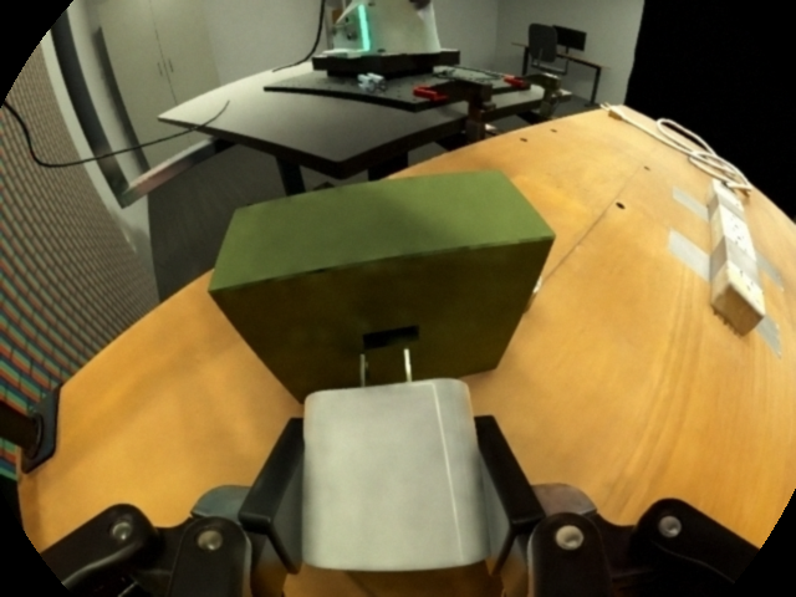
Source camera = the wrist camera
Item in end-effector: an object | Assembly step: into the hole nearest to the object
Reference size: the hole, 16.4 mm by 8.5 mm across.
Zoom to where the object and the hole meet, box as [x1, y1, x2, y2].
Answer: [270, 270, 510, 510]
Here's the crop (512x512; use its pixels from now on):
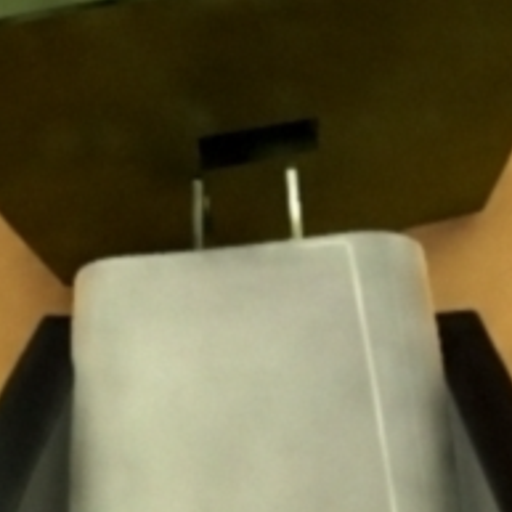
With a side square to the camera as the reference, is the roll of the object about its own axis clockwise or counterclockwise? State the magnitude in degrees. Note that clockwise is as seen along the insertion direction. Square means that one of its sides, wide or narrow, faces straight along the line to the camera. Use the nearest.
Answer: Counterclockwise, 9°
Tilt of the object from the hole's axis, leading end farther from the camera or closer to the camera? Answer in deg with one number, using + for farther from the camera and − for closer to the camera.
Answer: 0
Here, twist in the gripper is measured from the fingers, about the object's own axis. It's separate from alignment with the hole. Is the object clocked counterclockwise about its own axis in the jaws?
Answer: Yes
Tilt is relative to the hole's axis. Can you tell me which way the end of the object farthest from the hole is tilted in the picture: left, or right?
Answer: Left
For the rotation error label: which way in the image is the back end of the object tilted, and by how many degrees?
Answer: Left, 7°
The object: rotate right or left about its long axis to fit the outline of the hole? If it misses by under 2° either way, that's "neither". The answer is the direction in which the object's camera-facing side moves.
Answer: Right
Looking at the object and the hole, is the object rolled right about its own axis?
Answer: No
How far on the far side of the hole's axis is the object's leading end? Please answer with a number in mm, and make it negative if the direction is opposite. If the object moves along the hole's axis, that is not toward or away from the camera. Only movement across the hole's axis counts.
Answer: 4.3
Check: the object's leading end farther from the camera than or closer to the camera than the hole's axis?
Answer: Farther
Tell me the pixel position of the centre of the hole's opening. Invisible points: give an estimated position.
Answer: (257, 145)
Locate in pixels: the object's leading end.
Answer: (247, 173)
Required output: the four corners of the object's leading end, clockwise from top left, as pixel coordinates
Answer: (191, 169), (295, 156), (301, 177), (202, 189)
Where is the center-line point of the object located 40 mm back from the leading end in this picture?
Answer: (264, 473)
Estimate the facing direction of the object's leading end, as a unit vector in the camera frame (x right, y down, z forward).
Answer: [-0.06, -0.78, 0.62]
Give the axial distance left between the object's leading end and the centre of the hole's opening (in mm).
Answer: 1.6 mm
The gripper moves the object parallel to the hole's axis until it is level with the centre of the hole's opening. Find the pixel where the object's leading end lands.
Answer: (245, 164)
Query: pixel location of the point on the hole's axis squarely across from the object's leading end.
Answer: (259, 155)
